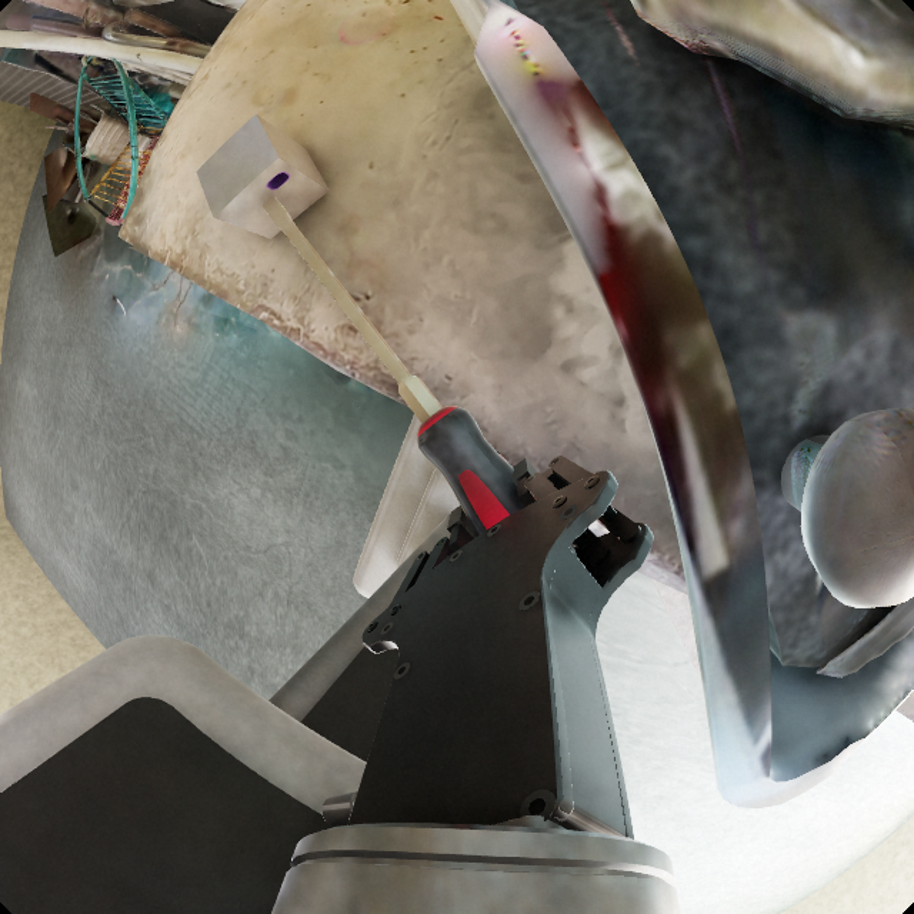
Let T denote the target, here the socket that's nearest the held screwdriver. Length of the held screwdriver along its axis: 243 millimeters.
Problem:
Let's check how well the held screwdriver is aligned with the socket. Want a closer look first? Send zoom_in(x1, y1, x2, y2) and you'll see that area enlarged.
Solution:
zoom_in(180, 120, 330, 270)
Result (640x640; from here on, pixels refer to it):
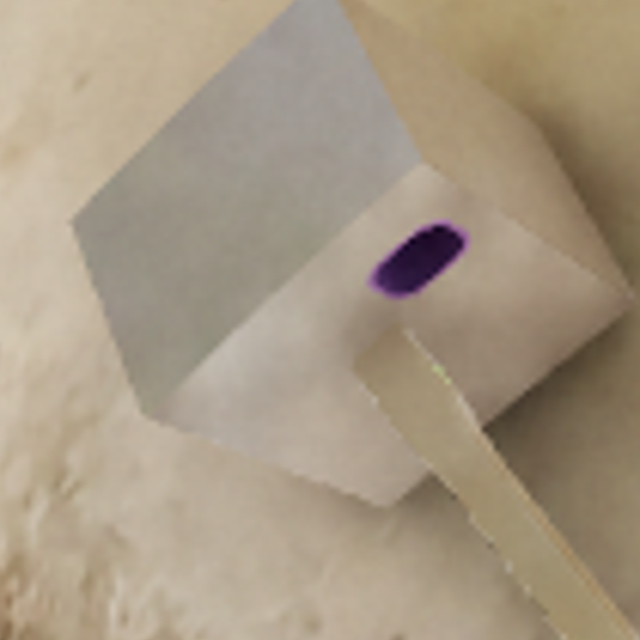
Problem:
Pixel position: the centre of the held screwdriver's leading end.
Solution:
(374, 343)
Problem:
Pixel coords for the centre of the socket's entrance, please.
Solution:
(419, 260)
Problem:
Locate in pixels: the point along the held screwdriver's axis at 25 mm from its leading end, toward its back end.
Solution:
(472, 470)
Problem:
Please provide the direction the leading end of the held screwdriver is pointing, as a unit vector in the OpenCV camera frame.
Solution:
[-0.61, -0.80, -0.01]
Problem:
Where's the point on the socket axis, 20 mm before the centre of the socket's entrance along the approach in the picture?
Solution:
(476, 373)
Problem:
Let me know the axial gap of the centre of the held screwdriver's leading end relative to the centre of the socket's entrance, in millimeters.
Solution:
4.6 mm
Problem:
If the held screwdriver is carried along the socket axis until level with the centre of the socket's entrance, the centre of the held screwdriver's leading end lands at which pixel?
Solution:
(362, 318)
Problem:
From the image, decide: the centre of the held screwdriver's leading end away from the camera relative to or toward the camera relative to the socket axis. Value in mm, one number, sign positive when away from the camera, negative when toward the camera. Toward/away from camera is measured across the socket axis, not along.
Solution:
5.0
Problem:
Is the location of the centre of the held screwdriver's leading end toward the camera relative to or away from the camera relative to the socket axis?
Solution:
away
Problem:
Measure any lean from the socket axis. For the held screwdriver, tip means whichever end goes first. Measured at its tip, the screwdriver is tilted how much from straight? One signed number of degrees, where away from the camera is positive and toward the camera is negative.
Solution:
+2.1°
